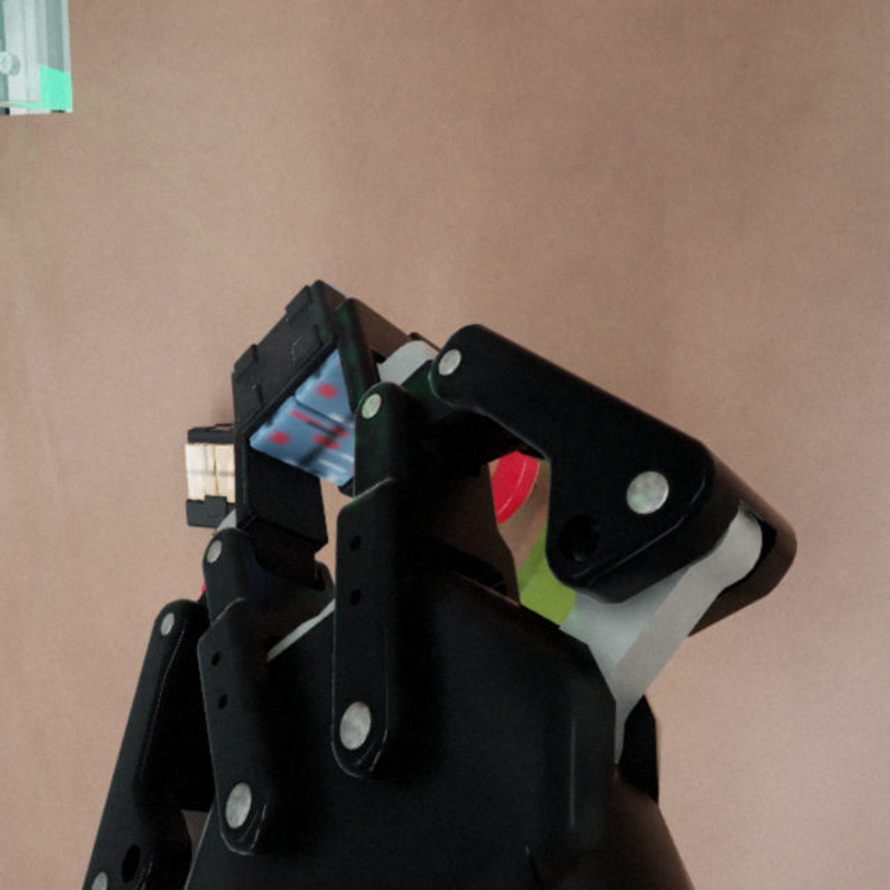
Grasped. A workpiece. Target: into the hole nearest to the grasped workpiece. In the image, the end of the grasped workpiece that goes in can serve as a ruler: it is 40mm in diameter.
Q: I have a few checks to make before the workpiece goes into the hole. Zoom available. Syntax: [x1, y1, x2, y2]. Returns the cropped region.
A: [130, 140, 670, 680]
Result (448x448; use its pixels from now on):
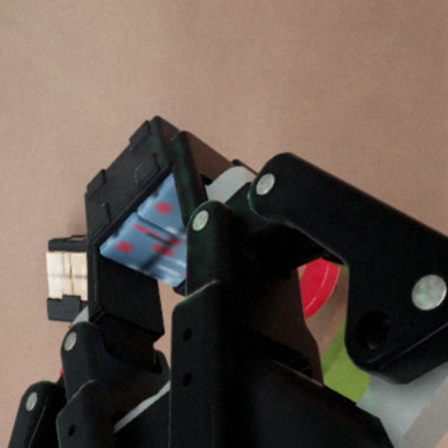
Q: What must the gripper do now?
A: Swing the workpiece's tail end 4° up in the image and 19° farther from the camera, pivoting on its leading end. Shift the workpiece 15.9 mm down in the image. Then push it straight in.
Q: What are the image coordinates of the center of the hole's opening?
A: [297, 324]
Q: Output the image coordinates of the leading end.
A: [300, 276]
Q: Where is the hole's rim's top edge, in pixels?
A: [328, 275]
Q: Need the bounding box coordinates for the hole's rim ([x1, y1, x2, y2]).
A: [262, 274, 337, 378]
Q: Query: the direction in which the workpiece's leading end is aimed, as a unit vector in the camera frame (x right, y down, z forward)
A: [0.67, 0.37, 0.64]
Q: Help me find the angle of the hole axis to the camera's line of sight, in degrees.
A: 62°
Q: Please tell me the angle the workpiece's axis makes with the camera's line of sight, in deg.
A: 46°
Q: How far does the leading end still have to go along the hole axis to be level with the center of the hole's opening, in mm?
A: 9.4 mm
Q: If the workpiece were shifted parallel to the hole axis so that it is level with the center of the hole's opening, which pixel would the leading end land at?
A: [319, 288]
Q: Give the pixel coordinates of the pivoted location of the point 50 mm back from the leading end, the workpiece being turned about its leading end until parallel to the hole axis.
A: [188, 205]
